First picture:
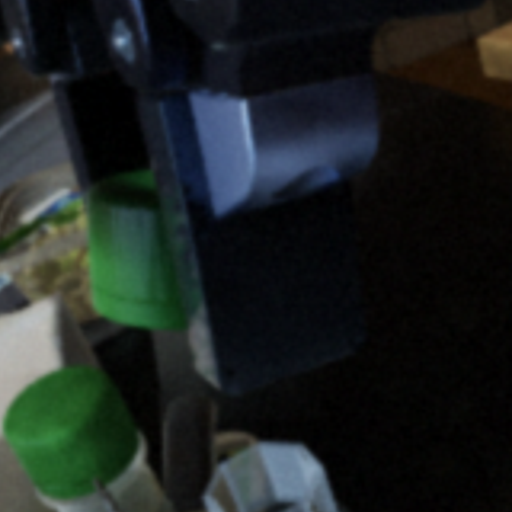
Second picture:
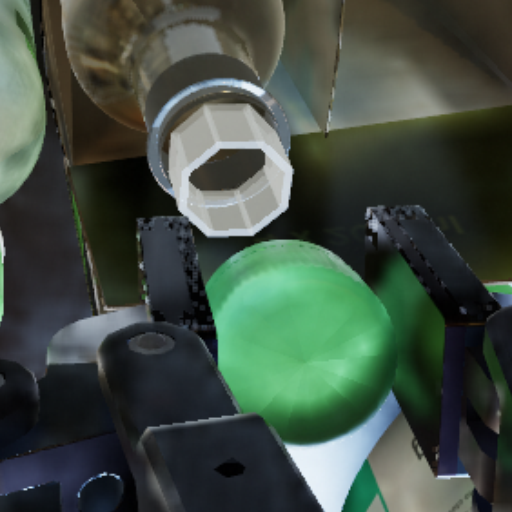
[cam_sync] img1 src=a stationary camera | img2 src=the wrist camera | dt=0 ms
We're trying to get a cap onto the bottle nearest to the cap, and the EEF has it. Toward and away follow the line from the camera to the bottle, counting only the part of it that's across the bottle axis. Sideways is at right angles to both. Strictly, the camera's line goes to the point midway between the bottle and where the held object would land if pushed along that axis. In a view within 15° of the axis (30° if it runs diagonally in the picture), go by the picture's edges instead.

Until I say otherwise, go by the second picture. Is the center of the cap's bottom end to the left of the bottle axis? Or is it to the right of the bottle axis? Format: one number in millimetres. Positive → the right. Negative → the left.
-0.6
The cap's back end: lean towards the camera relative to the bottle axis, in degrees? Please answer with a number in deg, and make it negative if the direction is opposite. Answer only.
22.2
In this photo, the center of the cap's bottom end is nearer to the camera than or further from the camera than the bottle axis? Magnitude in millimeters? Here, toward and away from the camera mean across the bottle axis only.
0.3 mm further
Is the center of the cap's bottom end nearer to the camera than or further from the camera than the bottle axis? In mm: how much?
0.3 mm further
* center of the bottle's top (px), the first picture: (262, 482)
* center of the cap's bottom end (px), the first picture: (185, 300)
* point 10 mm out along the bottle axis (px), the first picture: (245, 438)
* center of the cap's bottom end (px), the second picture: (282, 325)
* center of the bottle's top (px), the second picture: (235, 190)
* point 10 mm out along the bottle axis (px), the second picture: (247, 222)
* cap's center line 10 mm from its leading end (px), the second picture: (295, 346)
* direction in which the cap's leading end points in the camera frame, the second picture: [-0.01, -0.15, 0.99]
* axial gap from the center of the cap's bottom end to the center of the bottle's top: 36.5 mm
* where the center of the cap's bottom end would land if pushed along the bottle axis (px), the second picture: (232, 192)
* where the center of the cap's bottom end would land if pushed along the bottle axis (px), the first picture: (258, 482)
